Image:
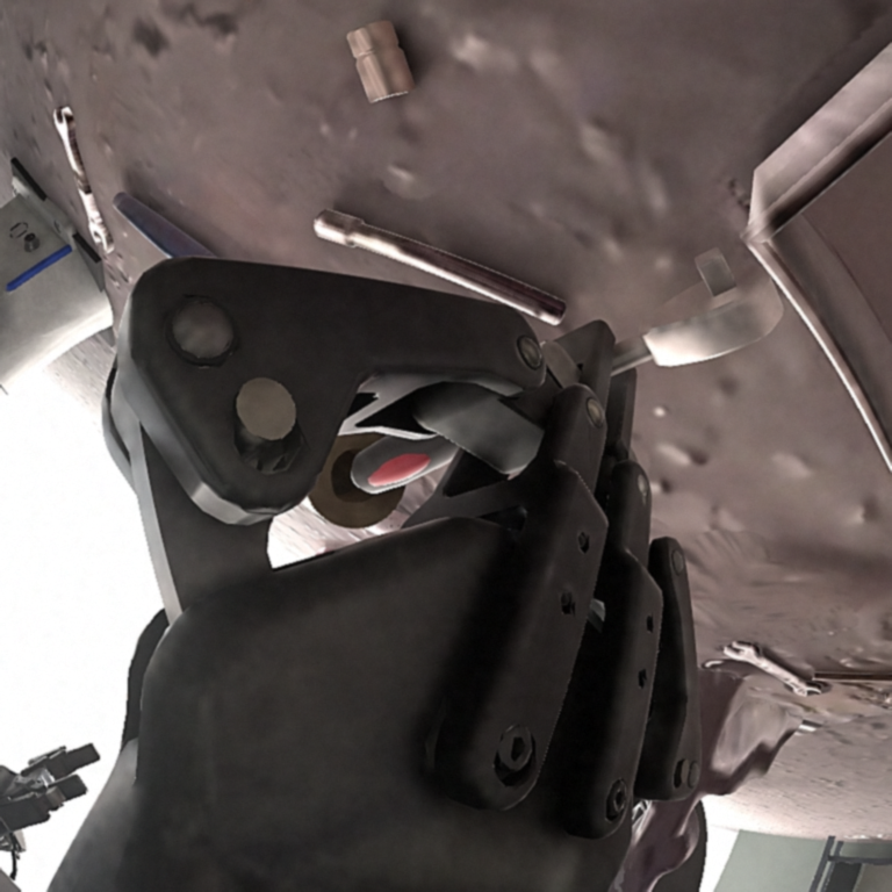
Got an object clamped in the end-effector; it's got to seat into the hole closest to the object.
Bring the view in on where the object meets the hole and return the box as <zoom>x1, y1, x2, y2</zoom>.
<zoom>300, 380, 500, 580</zoom>
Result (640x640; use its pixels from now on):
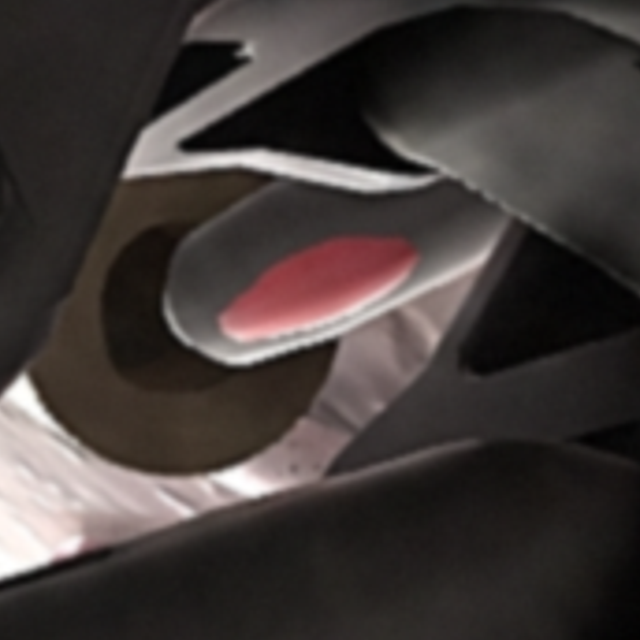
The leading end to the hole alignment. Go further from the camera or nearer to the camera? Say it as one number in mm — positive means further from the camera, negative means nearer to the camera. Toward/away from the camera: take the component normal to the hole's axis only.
-0.1
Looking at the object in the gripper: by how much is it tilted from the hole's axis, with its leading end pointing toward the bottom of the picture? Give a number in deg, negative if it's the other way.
+20
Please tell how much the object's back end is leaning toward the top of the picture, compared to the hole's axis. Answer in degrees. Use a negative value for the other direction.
+20
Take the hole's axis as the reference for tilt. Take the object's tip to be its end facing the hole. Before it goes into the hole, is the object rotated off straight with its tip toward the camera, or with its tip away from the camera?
It's rotated with its tip toward the camera.
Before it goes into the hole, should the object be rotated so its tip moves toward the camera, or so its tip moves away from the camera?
It should be rotated so its tip moves away from the camera.
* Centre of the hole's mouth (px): (184, 307)
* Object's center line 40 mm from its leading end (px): (407, 211)
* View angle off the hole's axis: 16°
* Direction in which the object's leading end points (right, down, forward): [-0.68, 0.30, 0.66]
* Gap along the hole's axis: 5.0 mm
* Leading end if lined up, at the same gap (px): (195, 308)
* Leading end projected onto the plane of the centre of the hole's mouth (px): (185, 307)
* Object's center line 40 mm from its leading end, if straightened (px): (308, 327)
